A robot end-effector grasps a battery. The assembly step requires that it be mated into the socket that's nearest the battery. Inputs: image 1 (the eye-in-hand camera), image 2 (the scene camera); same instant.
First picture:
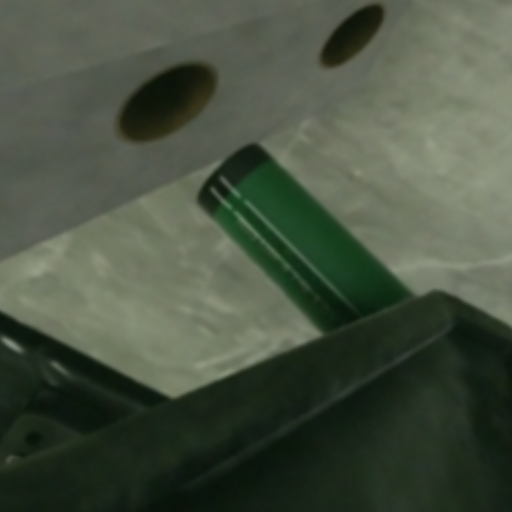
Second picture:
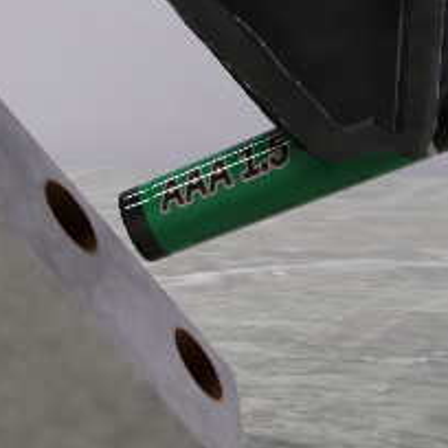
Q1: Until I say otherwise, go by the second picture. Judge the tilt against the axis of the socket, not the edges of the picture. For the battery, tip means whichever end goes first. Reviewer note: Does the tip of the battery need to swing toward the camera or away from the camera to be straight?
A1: The tip needs to swing 2° away from the camera.
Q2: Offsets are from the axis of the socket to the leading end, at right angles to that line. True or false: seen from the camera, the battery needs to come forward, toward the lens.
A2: False
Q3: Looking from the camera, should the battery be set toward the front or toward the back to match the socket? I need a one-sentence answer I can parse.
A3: It should be set toward the back.
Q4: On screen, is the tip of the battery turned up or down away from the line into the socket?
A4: up
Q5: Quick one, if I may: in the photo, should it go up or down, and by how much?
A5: Up, 6 mm
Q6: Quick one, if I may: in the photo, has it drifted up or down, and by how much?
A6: Down, 6 mm
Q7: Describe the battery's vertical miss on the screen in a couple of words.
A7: Too far down
